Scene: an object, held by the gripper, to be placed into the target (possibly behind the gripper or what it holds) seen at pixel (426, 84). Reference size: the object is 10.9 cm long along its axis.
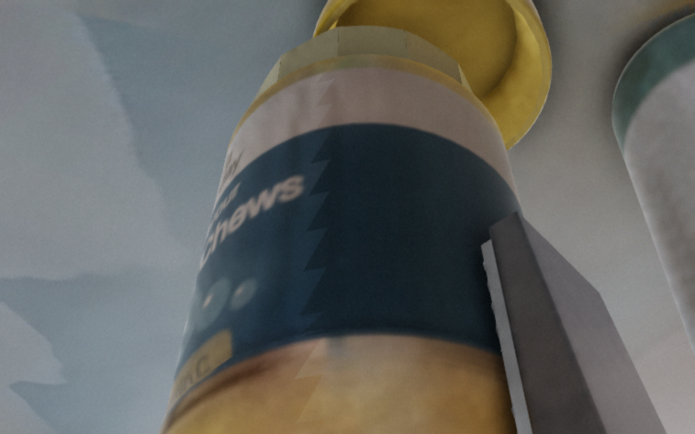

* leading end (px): (364, 126)
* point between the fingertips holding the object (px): (367, 351)
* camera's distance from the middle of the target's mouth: 19.0 cm
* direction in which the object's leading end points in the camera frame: [0.01, -0.66, 0.75]
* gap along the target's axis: 12.8 mm
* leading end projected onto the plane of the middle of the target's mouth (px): (366, 97)
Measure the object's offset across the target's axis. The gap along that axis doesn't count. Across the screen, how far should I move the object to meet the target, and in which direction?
14.9 mm to the right
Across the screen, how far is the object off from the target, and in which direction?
14.9 mm to the left
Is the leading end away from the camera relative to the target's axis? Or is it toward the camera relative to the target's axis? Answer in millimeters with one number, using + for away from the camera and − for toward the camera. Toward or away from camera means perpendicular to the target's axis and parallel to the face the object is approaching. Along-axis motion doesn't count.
3.7
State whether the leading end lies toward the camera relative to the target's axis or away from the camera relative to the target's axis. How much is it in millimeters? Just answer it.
away, 3.7 mm
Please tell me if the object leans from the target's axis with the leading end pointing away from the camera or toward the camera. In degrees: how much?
away, 0.8°
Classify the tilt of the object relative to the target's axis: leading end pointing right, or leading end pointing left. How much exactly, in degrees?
left, 3.0°
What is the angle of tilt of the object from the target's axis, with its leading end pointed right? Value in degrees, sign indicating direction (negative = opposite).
-3.0
